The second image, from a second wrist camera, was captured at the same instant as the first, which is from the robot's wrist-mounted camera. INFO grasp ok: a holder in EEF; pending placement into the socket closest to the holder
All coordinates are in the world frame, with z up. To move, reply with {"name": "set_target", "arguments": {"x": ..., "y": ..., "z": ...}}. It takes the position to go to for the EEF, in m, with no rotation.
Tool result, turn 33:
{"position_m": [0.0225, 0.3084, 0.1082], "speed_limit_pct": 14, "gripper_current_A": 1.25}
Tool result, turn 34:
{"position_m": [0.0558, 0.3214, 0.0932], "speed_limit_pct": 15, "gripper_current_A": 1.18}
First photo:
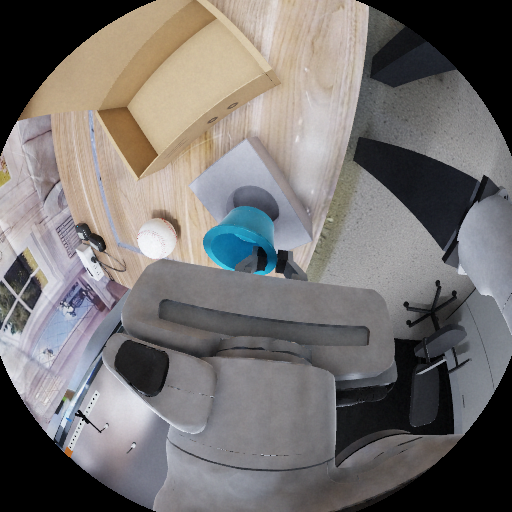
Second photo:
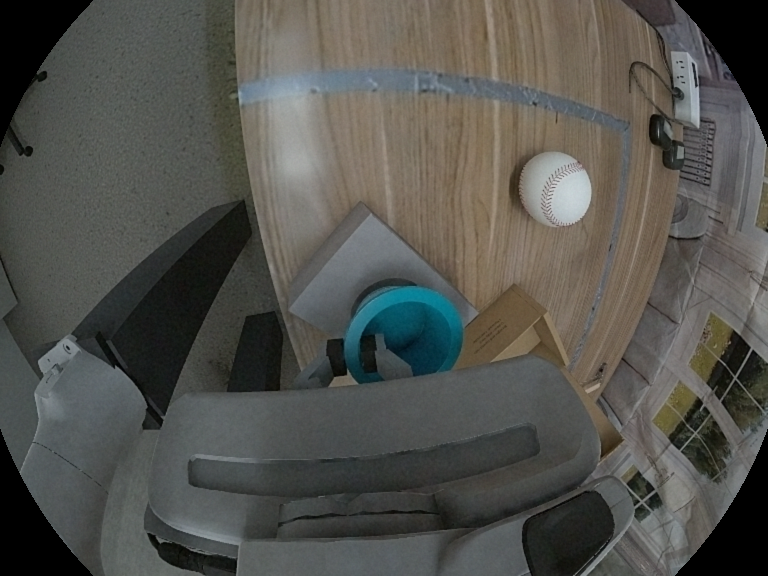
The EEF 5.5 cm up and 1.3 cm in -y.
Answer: {"name": "set_target", "arguments": {"x": 0.0558, "y": 0.3084, "z": 0.1482}}

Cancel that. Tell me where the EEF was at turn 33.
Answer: [0.0225, 0.3084, 0.1082]

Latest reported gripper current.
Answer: 1.18 A

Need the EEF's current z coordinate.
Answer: 0.0932 m

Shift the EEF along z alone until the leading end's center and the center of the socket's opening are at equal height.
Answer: {"name": "set_target", "arguments": {"x": 0.0558, "y": 0.3214, "z": 0.0737}}
